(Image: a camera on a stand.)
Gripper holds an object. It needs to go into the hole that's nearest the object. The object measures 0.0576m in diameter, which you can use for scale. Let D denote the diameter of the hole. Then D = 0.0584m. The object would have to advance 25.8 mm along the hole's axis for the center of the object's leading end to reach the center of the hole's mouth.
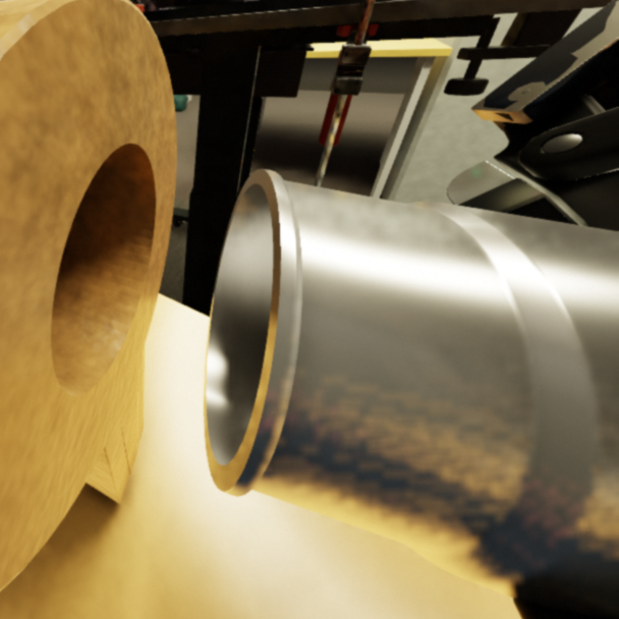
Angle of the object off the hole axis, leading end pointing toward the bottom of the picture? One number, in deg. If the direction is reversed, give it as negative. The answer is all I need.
1
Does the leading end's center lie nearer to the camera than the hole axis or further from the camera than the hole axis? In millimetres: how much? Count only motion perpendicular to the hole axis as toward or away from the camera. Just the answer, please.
nearer, 0.4 mm
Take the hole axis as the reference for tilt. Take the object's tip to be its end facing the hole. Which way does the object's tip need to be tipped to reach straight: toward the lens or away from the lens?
Away from the lens, by 10°.
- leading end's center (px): (230, 306)
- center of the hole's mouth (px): (120, 262)
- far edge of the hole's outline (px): (147, 271)
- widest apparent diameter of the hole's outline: 258 px
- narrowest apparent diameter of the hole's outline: 86 px
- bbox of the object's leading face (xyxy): [203, 169, 280, 490]
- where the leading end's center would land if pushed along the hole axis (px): (116, 273)
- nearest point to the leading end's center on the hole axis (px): (233, 293)
